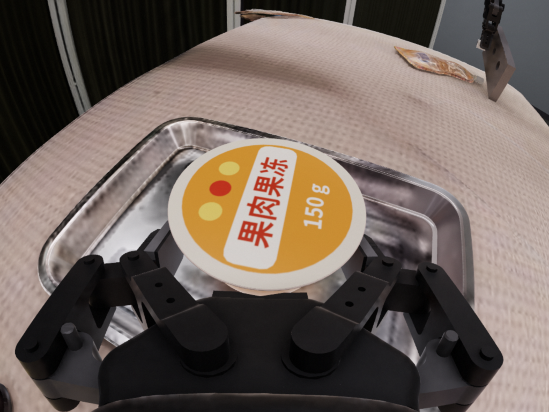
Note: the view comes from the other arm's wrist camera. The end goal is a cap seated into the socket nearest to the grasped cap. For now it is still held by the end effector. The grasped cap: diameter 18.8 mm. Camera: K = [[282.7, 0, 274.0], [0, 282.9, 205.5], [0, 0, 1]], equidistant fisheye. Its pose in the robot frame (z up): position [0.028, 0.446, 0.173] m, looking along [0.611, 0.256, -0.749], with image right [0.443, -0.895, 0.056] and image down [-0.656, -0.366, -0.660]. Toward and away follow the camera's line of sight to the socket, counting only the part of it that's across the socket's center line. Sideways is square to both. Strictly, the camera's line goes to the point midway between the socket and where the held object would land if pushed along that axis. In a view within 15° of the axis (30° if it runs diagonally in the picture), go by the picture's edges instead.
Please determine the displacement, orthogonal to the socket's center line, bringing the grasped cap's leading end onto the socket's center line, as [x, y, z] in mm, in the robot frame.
[0.3, 0.0, 0.3]
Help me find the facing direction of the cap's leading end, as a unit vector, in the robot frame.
[-0.13, -0.99, 0.05]
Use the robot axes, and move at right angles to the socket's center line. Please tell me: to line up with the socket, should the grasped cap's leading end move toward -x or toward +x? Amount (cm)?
Unclear from this view: probably between 0.60 cm -x and 2.30 cm +x. A closer look or another angle would help.
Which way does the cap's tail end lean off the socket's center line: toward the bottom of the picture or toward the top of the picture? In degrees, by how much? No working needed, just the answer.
2.4 deg down
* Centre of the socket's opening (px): x=494, y=50
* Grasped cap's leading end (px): x=486, y=47
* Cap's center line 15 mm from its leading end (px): x=479, y=44
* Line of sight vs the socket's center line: 74.0 deg
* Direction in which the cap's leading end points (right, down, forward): [0.83, 0.41, -0.38]
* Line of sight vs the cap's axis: 83.7 deg
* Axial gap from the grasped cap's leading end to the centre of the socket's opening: 1.98 cm
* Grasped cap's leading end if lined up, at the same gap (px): x=486, y=46
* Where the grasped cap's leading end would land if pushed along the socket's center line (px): x=494, y=51
